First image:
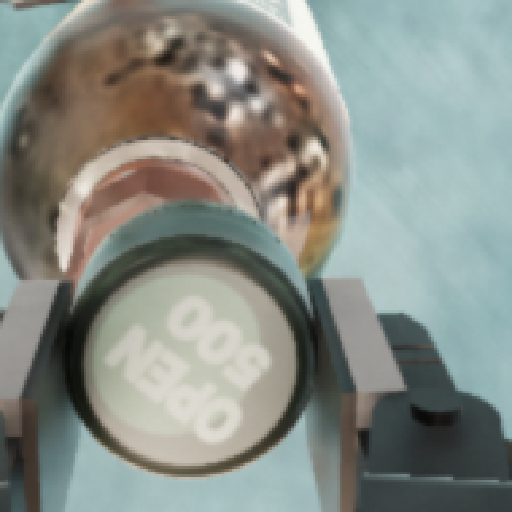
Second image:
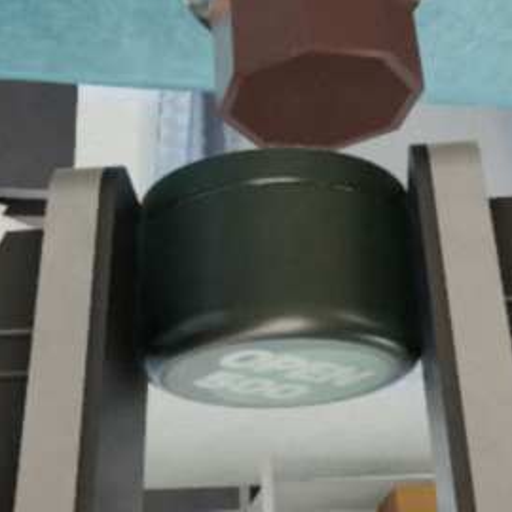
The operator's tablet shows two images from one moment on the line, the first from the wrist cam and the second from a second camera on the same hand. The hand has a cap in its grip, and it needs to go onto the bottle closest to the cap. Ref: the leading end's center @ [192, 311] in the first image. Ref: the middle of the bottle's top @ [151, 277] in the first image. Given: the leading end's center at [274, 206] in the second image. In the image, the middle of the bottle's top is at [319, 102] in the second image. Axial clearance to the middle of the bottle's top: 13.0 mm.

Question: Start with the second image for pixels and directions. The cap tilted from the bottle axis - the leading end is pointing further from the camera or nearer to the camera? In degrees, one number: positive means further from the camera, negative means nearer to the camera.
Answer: -2
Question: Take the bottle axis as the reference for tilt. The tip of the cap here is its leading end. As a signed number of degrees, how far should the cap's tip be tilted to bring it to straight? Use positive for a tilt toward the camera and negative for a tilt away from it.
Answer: -2°
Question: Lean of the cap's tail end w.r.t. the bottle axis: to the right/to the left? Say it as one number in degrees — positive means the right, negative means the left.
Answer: -1
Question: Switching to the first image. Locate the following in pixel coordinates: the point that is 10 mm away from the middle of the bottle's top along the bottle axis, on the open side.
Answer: [147, 303]
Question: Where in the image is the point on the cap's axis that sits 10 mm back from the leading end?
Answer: [192, 338]
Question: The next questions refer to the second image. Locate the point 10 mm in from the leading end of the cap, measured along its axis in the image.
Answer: [277, 292]
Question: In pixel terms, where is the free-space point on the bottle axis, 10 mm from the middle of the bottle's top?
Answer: [326, 178]
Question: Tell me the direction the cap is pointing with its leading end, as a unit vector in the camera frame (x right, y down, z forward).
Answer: [-0.05, -0.85, 0.52]
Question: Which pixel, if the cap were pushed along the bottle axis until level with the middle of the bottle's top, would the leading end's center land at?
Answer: [268, 107]
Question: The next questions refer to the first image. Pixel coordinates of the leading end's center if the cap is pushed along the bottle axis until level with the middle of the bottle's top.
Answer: [195, 277]
